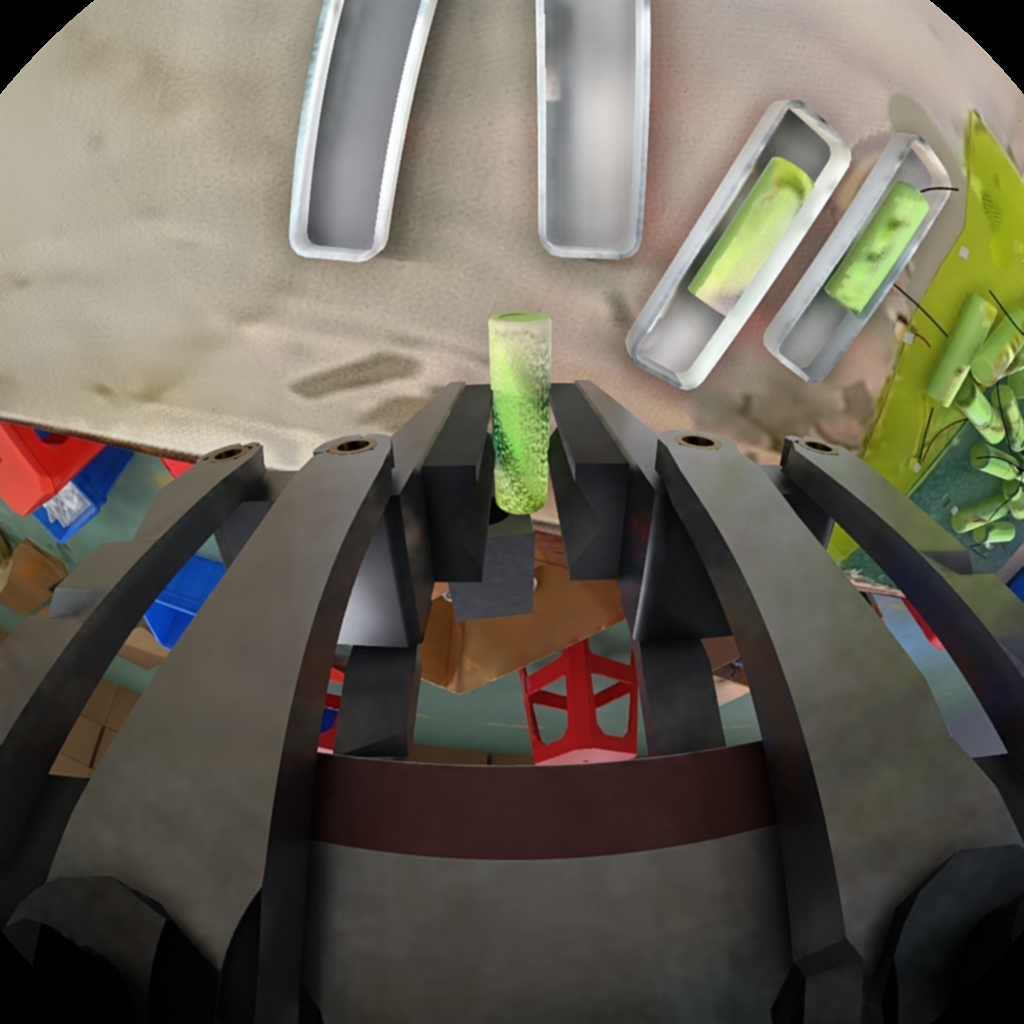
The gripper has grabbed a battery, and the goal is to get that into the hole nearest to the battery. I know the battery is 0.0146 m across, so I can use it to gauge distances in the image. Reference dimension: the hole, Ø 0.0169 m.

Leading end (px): [521, 500]
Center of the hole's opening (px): [485, 505]
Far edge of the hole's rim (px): [485, 487]
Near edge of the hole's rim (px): [485, 525]
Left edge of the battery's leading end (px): [495, 501]
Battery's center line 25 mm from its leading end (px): [520, 420]
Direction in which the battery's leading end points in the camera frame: [0.02, 0.81, 0.58]
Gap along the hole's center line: 7 mm
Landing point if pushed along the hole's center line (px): [521, 517]
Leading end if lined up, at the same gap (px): [483, 489]
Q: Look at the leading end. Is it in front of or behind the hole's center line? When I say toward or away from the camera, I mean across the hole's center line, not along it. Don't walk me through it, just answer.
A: In front
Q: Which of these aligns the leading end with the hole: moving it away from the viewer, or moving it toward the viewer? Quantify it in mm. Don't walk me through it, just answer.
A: 6 mm away
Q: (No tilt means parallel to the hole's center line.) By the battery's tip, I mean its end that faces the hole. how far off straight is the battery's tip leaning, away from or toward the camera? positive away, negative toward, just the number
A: -8°
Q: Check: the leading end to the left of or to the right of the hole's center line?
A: Right
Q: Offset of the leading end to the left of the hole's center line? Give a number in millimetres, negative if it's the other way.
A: -11
